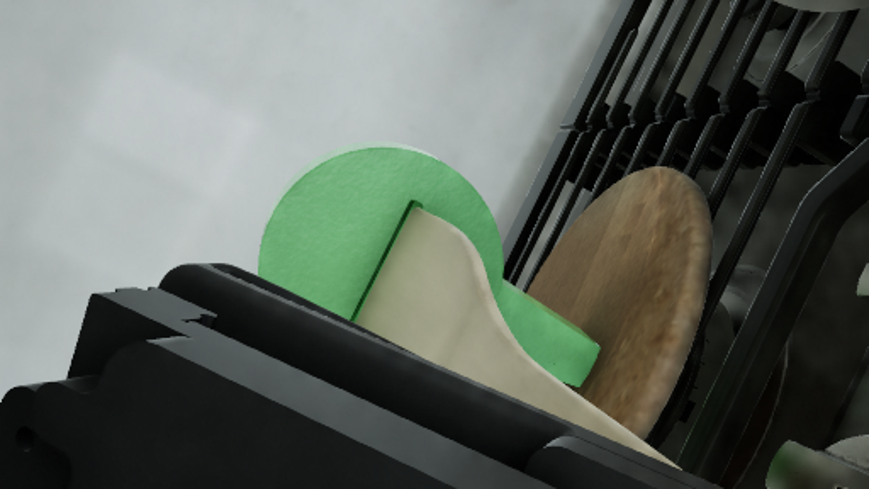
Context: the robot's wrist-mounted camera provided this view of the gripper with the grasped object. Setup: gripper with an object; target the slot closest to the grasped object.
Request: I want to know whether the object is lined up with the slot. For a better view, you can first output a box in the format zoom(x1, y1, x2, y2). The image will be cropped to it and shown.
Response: zoom(270, 160, 560, 450)
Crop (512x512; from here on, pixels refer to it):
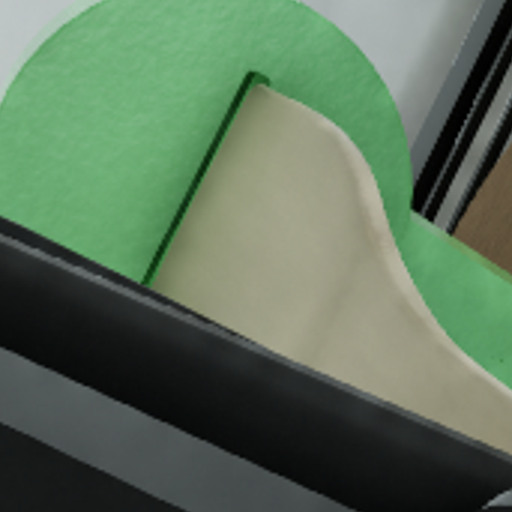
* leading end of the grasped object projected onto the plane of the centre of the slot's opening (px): (197, 194)
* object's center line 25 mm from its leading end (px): (229, 225)
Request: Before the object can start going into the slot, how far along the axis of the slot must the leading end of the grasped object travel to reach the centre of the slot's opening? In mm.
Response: Hard to tell from nearly end-on: roughly 0 to 12 mm. A look from the side would settle it.
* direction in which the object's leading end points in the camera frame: [-0.31, -0.21, 0.93]
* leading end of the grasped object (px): (199, 198)
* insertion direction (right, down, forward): [-0.14, -0.18, 0.97]
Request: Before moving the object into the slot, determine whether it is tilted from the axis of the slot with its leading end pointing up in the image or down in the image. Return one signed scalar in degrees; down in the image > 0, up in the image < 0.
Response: -1.9
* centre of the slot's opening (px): (199, 195)
